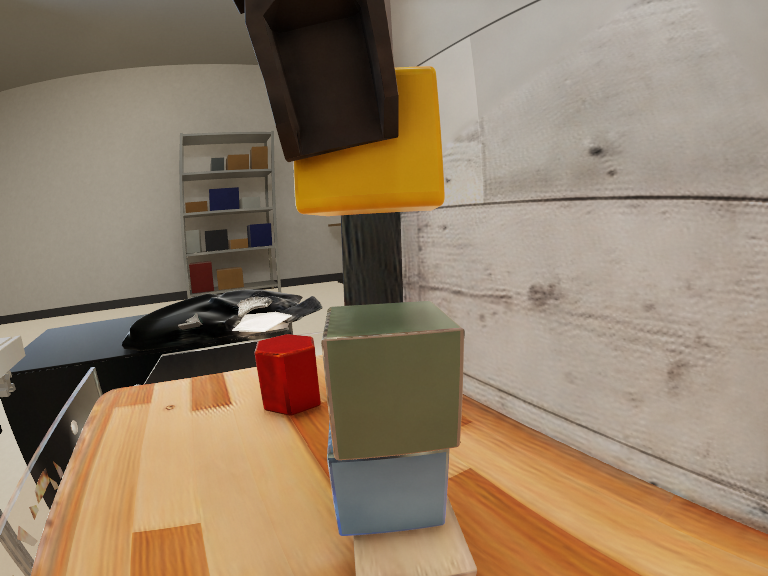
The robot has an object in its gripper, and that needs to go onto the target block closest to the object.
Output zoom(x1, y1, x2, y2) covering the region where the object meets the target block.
zoom(260, 80, 530, 350)
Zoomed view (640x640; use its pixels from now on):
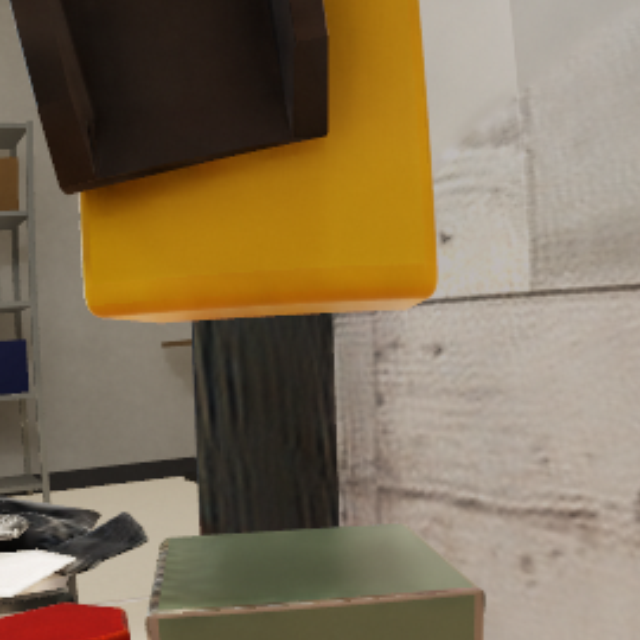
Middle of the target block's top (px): (300, 559)
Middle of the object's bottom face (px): (272, 311)
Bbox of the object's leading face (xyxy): [81, 297, 440, 324]
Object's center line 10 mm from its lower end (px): (267, 209)
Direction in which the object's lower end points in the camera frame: [0.05, 0.98, 0.17]
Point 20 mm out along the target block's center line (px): (291, 357)
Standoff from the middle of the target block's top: 25 mm
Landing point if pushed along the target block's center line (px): (283, 560)

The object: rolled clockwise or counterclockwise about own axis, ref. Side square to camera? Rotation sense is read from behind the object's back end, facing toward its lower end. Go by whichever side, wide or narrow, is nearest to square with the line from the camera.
Clockwise

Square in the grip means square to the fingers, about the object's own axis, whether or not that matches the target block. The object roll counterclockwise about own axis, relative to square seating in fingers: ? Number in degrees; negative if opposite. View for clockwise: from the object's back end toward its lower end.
-9

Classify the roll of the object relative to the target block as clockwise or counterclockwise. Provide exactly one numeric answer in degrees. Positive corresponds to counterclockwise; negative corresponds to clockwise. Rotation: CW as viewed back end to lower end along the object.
-10

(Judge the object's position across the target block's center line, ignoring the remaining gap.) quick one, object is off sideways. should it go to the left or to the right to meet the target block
to the right
